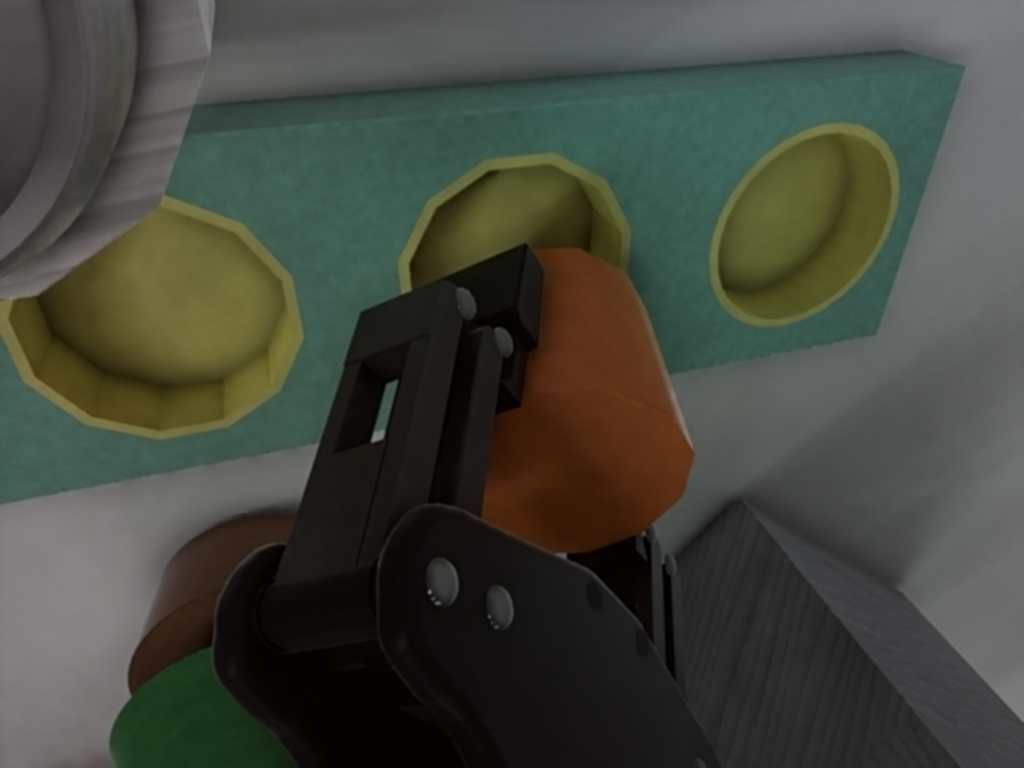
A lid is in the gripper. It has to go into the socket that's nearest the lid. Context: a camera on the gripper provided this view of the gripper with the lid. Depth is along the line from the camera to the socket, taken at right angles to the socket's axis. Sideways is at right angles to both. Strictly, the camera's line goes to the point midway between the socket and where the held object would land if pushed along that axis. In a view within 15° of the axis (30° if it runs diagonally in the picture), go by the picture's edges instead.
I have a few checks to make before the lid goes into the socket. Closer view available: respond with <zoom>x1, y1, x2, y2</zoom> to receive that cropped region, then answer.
<zoom>290, 40, 870, 620</zoom>
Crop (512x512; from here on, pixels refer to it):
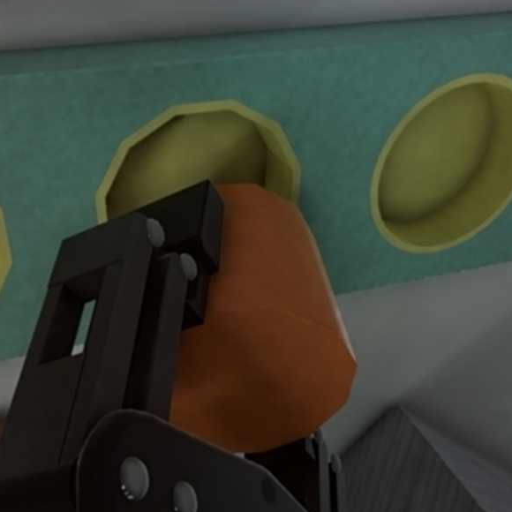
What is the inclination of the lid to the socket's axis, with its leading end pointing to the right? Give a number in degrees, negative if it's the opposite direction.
16
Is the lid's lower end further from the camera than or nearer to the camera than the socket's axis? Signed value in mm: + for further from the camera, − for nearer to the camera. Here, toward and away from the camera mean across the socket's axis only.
10
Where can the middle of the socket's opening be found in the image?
[202, 207]
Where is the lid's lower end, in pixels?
[223, 260]
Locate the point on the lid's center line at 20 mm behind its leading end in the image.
[233, 318]
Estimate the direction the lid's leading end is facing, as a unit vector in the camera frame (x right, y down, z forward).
[-0.07, -0.68, 0.73]
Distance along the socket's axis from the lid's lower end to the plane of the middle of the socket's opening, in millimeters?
8 mm
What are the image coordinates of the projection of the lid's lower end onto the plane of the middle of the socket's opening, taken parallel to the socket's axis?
[213, 244]
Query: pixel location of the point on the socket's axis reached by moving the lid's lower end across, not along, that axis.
[213, 222]
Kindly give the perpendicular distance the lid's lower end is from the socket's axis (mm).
11
